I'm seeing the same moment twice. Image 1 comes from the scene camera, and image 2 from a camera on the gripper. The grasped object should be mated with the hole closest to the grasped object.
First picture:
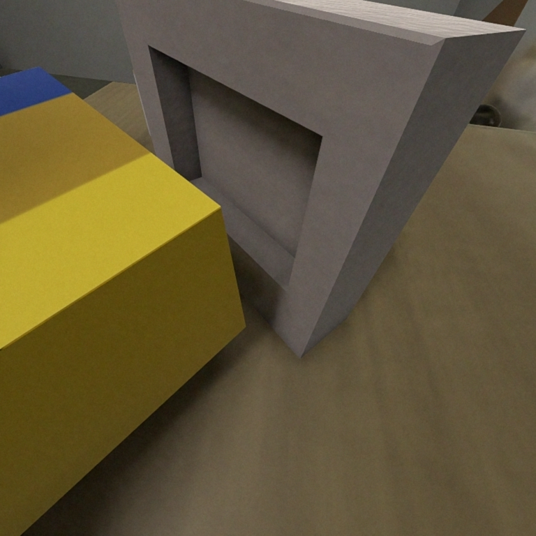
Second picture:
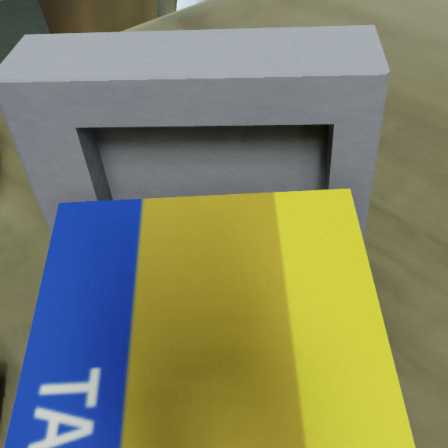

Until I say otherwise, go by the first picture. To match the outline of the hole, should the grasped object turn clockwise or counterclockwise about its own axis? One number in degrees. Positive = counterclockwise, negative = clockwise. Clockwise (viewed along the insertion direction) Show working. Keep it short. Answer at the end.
Across its leading end, its midline runs from (105, 117) to (176, 257)
Matched to the hole, that would run from (103, 115) to (177, 258)
So it's rolled about 2° clockwise
So: +2
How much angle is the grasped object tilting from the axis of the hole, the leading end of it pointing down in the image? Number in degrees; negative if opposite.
-10
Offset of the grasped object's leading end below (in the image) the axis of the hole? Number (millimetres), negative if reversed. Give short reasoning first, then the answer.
Leading end at (150, 207), hole at (218, 171)
Gap along the axis ≈ 27.5 mm
Pushed straight in, it lands at (223, 181)
Its miss has a component of 10.9 px down in the image
Scale that way ≈ 2.93 px/mm
Offset = 10.9 / 2.93 = 3.7 mm
So: +3.7
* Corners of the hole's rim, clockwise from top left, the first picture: (147, 44), (322, 136), (287, 292), (178, 185)
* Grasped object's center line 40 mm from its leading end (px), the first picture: (15, 284)
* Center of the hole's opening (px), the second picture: (209, 192)
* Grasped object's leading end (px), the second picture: (210, 252)
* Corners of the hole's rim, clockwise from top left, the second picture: (75, 127), (334, 124), (323, 248), (111, 247)
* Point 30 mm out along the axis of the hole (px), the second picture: (201, 252)
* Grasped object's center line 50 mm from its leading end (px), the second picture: (213, 403)
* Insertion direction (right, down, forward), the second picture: [0.06, -0.68, 0.73]
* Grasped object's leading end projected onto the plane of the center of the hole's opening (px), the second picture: (217, 198)
